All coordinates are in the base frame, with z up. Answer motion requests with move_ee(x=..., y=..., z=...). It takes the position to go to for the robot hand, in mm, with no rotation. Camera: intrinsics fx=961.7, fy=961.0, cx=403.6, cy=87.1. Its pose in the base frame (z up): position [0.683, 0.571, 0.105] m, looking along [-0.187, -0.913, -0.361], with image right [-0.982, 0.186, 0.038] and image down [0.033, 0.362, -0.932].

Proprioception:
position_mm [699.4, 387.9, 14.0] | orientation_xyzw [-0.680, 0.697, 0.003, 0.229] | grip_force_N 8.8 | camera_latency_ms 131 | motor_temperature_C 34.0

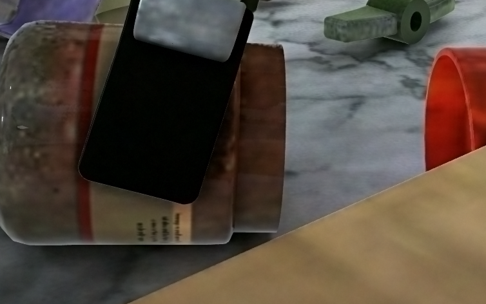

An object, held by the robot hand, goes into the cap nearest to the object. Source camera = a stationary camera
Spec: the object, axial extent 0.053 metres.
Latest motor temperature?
34.0 C
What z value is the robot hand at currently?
14.0 mm
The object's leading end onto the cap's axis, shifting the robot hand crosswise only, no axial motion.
move_ee(x=699.4, y=402.2, z=15.7)
